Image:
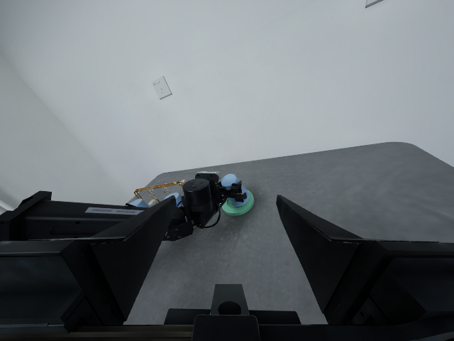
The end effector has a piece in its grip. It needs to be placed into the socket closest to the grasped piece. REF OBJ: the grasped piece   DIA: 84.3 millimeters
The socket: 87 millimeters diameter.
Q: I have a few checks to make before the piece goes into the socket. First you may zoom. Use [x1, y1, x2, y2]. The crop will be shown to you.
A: [200, 150, 300, 250]
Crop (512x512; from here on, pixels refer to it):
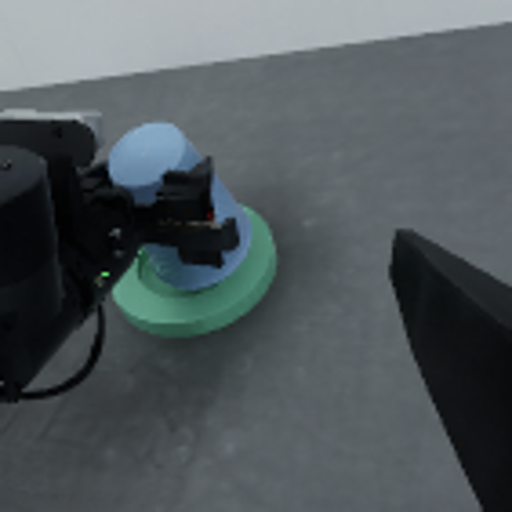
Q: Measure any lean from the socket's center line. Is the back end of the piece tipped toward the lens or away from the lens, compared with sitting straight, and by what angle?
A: Toward the lens, 10°
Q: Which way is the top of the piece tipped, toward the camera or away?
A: toward
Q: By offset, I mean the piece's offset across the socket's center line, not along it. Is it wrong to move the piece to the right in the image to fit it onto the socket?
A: Yes
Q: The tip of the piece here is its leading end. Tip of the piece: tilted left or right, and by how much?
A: Right by 7°
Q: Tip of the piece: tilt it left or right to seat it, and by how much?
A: Left by 7°
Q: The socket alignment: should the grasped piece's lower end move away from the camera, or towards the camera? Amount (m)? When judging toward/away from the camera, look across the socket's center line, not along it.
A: Can't tell exactly from this view: somewhere between 0.003 m away and 0.021 m away. I'd look again from closer, or from another side.
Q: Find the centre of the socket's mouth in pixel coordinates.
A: (188, 255)
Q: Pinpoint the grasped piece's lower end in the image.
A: (199, 241)
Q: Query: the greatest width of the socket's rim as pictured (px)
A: 110 px
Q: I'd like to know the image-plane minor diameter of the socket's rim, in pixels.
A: 74 px
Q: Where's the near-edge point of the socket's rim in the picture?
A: (202, 292)
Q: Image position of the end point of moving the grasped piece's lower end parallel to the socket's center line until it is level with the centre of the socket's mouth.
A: (205, 256)
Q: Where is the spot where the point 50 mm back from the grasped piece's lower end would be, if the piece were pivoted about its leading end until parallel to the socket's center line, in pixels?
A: (181, 191)
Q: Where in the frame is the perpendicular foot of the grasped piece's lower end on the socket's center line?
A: (182, 240)
